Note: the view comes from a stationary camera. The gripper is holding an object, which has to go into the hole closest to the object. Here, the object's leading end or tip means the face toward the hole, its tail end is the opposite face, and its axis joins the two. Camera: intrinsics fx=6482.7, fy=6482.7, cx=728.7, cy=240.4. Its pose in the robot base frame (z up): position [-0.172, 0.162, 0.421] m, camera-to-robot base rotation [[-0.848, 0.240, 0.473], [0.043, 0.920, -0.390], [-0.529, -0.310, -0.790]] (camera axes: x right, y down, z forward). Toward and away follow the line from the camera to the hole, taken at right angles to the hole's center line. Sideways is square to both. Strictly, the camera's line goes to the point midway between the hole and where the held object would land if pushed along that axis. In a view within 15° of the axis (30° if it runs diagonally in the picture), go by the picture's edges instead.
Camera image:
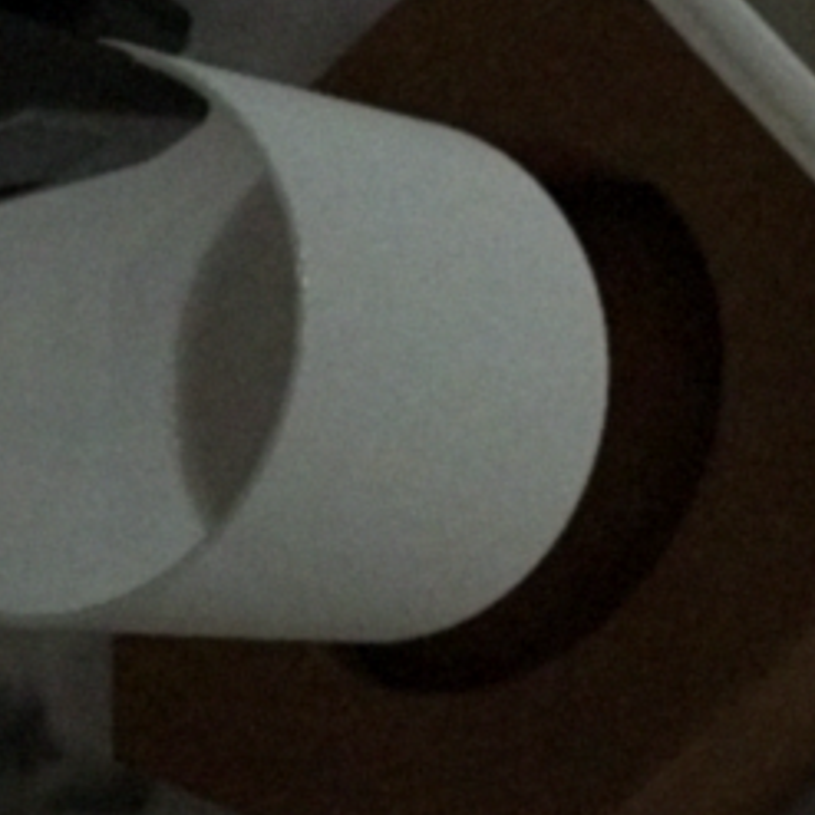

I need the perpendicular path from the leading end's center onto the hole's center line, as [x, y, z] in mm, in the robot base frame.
[-0.5, -0.7, 0.0]
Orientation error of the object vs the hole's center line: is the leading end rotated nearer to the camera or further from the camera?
Further
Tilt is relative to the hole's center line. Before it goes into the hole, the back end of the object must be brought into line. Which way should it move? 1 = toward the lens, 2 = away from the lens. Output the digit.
2
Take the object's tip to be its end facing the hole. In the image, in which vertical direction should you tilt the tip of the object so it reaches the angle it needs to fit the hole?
Down
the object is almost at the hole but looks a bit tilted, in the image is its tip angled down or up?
its tip is angled up.
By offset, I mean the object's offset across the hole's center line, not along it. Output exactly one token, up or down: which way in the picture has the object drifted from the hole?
down
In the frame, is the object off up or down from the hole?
down
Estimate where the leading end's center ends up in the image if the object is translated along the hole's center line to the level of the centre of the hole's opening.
(469, 421)
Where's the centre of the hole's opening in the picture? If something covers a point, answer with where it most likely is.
(474, 412)
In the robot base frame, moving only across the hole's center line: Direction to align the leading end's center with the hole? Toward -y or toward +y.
-y
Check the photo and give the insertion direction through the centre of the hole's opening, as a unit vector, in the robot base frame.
[0.00, 0.00, -1.00]
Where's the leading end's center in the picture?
(392, 381)
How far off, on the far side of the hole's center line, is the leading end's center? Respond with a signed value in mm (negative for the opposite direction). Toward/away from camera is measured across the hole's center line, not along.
0
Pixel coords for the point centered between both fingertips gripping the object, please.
(173, 77)
